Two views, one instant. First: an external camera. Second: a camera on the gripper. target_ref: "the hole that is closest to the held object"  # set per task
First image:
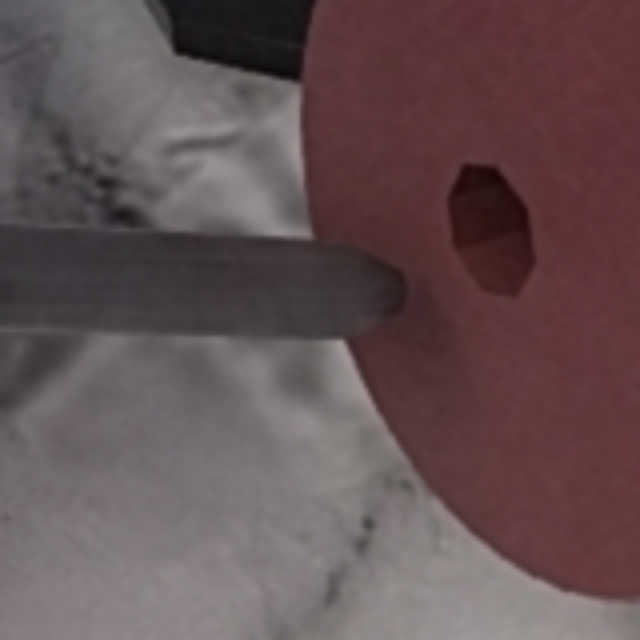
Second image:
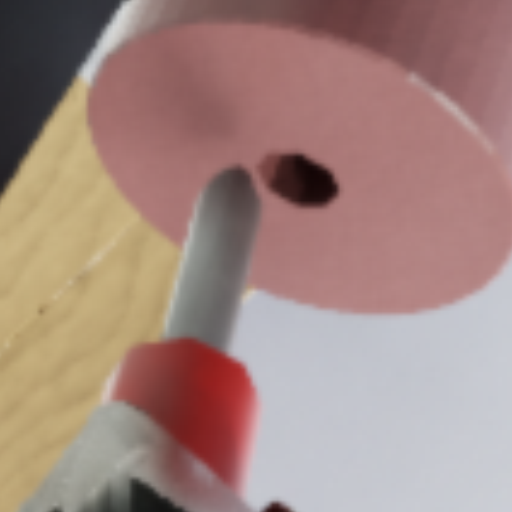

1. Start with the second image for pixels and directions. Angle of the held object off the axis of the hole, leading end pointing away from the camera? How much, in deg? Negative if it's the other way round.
17
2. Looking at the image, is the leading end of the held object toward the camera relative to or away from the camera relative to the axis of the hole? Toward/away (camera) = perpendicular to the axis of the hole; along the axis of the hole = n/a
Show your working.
The second image: leading end at (236, 175), hole at (298, 179)
The first image: leading end at (400, 291), hole at (489, 230)
Let g be the gap along the axis, d the offset away from the second image's camera, and s the offset to the right in the second image
s ≈ -6.8 mm
In the second image it looks 2.2 mm out along the axis: 0.82 g + 0.57 d + 0.01 s = 2.2
In the first image it looks 7.7 mm out along the axis: 0.82 g - 0.38 d - 0.44 s = 7.7
Solving: g = 4.6 mm, d = -2.6 mm
Final answer: Toward
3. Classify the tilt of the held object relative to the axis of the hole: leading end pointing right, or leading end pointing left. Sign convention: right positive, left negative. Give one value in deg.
-6
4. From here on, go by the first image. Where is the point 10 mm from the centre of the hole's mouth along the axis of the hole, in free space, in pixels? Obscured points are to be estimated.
(376, 263)
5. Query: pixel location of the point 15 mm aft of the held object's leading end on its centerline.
(208, 283)
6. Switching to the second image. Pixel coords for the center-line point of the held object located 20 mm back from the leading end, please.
(209, 289)
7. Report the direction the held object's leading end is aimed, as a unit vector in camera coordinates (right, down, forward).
[0.11, -0.63, 0.77]
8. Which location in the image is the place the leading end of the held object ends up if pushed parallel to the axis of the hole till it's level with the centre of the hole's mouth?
(249, 145)
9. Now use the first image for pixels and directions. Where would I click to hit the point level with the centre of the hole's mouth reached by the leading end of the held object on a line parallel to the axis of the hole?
(449, 276)
